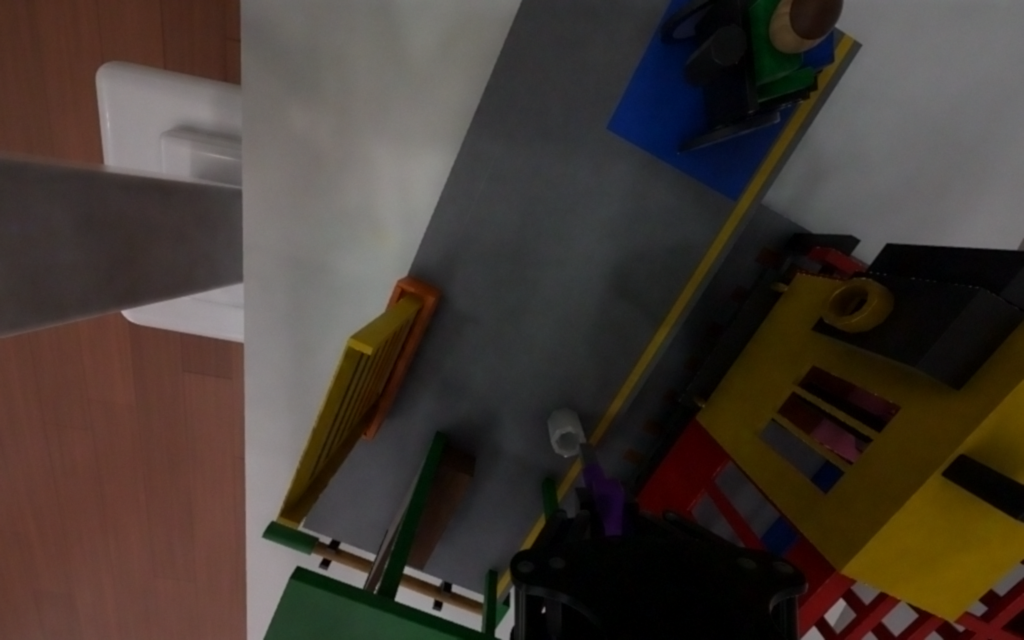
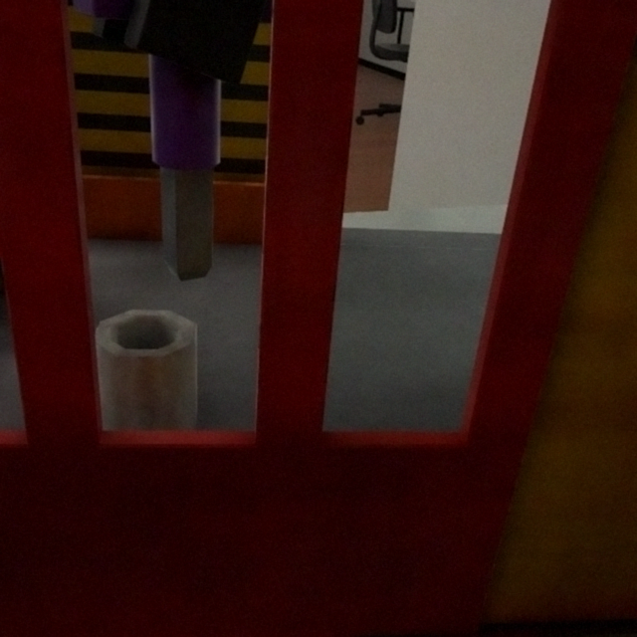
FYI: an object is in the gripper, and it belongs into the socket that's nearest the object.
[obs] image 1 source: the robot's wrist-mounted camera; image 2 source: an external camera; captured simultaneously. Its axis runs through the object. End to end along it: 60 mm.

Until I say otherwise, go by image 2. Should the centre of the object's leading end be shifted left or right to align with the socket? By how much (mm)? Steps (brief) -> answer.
Leading end at (188, 275), socket at (146, 331)
Gap along the axis ≈ 15.5 mm
Pushed straight in, it lands at (188, 339)
Its miss has a component of 42.6 px right
Scale that way ≈ 4.58 px/mm
Offset = 42.6 / 4.58 = 9.3 mm
Answer: 9.3 mm left
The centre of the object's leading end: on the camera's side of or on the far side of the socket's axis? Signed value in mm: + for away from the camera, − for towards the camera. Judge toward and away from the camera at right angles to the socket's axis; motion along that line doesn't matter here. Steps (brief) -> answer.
Image 2: leading end at (188, 275), socket at (146, 331)
Image 1: leading end at (584, 446), socket at (568, 441)
Let g be the gap along the axis, d the offset away from image 2's camera, and s the offset to the right in image 2
s ≈ 9.3 mm
In image 2 it looks 11.6 mm out along the axis: 0.88 g + 0.48 d - 0.02 s = 11.6
In image 1 it looks 8.7 mm across the axis (right is positive): -0.82 d + 0.57 s = 8.7
Solving: g = 15.7 mm, d = -4.1 mm
Answer: -4.1
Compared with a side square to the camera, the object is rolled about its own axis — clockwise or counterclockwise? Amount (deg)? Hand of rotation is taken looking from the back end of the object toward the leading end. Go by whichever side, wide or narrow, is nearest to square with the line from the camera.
23° counterclockwise
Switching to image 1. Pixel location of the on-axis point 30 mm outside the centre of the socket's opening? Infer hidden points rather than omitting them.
(576, 472)
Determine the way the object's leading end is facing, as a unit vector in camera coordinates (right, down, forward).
[0.01, -0.26, 0.96]
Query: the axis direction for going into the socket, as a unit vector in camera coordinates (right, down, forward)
[0.00, -0.26, 0.96]
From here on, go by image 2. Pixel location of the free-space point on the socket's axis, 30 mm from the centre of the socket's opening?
(140, 202)
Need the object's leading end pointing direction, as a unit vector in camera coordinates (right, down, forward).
[-0.07, 0.89, 0.45]
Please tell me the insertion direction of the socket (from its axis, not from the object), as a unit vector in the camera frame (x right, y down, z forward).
[-0.08, 0.89, 0.46]
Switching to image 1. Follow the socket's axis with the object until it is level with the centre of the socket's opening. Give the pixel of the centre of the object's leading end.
(579, 432)
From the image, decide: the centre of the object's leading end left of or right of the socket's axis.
Right
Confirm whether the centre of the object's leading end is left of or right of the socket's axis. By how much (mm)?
8.8 mm right
